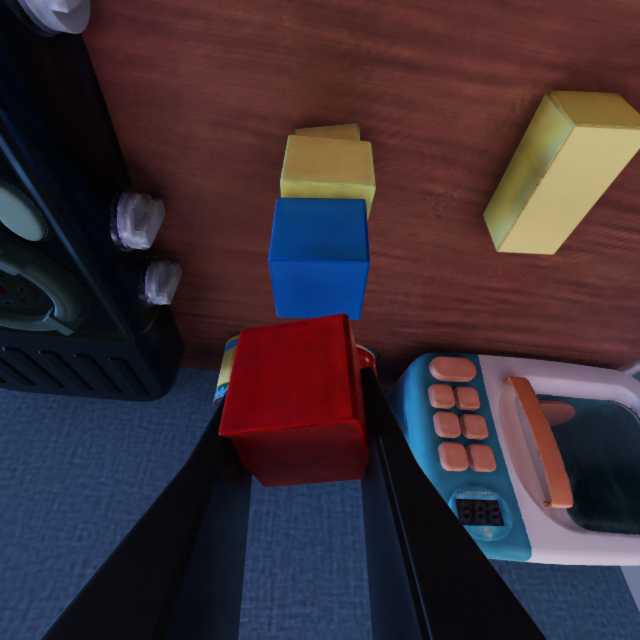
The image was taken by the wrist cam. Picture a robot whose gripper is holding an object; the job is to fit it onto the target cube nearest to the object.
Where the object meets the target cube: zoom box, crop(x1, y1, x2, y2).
crop(150, 210, 510, 570)
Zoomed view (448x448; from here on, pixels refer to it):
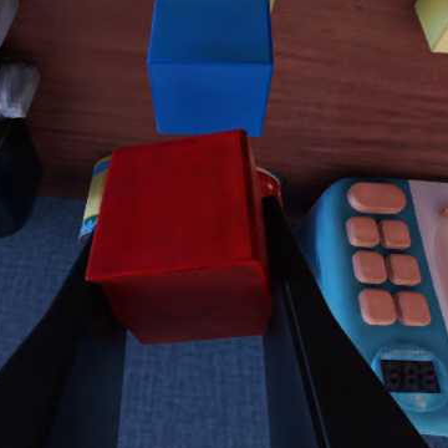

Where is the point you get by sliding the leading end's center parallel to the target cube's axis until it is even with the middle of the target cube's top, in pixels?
(198, 111)

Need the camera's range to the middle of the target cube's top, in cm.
10.6 cm

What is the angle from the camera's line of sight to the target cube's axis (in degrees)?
51

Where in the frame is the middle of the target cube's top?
(209, 104)

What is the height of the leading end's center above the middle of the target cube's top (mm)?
20.7

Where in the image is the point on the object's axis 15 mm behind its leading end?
(192, 239)

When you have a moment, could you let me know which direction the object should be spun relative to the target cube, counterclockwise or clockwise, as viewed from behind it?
Clockwise

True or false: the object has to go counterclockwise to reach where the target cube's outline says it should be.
False.

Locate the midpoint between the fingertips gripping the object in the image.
(200, 215)

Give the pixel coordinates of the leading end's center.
(194, 182)

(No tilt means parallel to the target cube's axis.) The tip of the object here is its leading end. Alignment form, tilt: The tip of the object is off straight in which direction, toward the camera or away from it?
The tip is off straight by 10° away from the camera.

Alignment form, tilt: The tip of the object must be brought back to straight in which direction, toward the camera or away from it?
The tip must be brought back 10° toward the camera.

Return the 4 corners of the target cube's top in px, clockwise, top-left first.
(144, 60), (276, 64), (262, 138), (157, 135)

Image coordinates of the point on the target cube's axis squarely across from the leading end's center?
(206, 176)

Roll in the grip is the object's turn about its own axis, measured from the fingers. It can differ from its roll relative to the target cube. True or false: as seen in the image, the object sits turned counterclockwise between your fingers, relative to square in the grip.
True

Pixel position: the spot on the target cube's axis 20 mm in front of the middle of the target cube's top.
(206, 173)

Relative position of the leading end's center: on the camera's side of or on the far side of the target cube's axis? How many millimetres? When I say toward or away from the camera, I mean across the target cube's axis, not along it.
3.2 mm to the far side

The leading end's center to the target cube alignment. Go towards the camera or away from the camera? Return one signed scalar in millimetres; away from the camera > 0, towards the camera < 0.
-3.2

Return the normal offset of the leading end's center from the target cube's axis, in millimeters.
4.2
